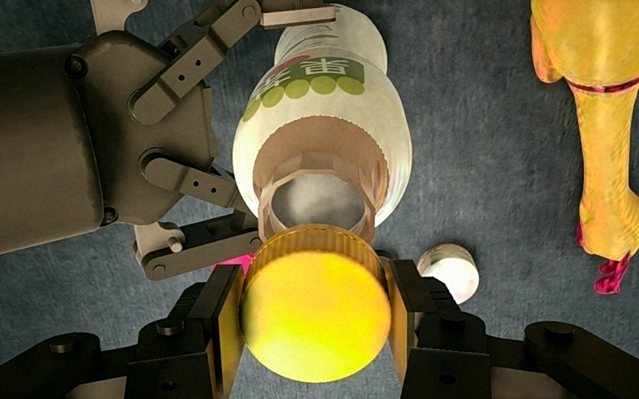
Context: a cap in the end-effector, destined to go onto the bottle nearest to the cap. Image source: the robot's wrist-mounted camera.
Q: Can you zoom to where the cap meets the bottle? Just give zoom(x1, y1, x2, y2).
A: zoom(150, 99, 450, 399)
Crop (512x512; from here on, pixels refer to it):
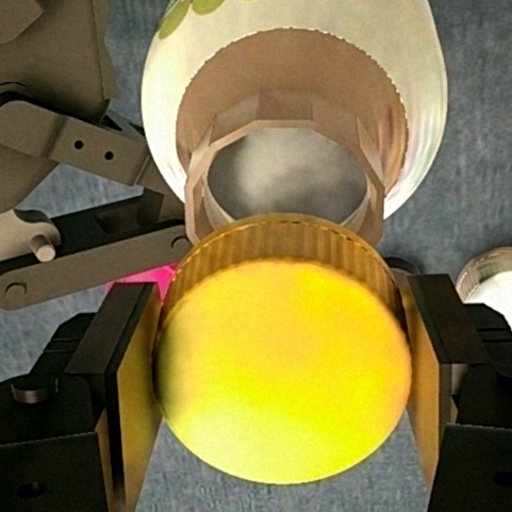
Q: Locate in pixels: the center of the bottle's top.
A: (284, 212)
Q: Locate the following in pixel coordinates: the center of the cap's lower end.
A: (283, 322)
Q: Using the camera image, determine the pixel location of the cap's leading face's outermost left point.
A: (162, 318)
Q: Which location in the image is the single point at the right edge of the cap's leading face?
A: (403, 327)
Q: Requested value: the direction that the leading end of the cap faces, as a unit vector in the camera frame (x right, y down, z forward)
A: [0.01, -0.35, 0.94]
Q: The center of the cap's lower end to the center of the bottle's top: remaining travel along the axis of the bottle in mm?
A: 10 mm
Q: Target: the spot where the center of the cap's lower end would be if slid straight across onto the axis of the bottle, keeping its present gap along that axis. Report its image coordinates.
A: (283, 241)
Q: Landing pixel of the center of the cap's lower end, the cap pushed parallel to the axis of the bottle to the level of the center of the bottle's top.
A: (284, 289)
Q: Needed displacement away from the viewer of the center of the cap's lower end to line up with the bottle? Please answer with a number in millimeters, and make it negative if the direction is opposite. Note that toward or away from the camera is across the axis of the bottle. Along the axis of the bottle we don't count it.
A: -15
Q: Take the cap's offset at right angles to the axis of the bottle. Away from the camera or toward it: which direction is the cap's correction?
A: Toward the camera.
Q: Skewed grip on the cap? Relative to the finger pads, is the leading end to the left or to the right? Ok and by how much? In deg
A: 0°
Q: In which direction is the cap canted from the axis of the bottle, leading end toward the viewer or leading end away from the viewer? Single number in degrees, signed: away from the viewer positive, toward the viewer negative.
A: 5
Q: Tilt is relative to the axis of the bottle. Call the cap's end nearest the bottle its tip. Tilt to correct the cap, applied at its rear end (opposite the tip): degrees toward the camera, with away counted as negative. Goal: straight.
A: -5°
